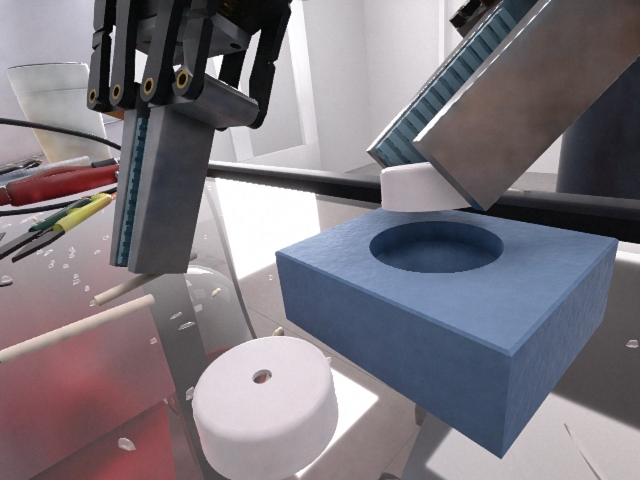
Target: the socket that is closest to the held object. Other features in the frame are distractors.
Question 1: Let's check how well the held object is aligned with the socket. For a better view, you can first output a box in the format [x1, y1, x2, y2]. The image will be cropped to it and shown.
[320, 130, 540, 350]
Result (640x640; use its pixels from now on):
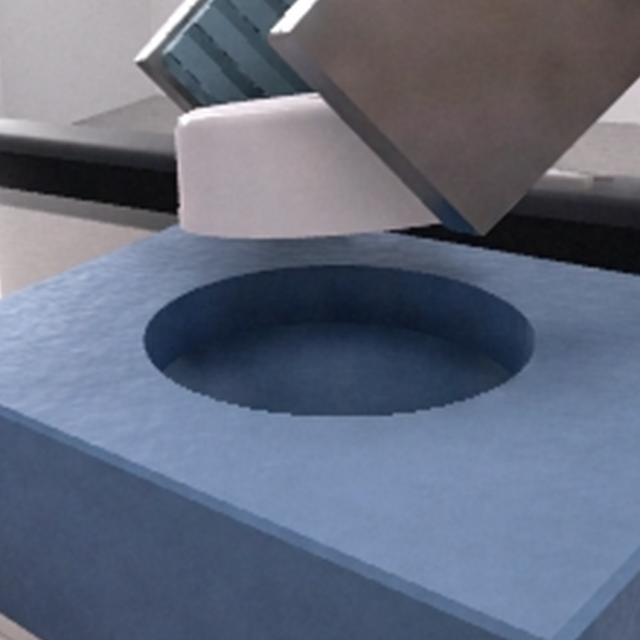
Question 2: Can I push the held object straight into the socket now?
Not yet. Swing the held object's tail end 3° to the right and 10° toward the viewer, pivoting on its lower end. Shift the held object 11 mm toward the viewer. Then guide it straight in.
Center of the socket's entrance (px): [329, 329]
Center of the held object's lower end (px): [332, 212]
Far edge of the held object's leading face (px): [333, 193]
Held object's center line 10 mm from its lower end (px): [327, 111]
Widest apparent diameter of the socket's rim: 391 px
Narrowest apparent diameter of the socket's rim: 152 px
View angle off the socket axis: 66°
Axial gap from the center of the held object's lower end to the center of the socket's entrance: 8 mm
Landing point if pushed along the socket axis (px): [332, 284]
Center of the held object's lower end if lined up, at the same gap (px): [329, 250]
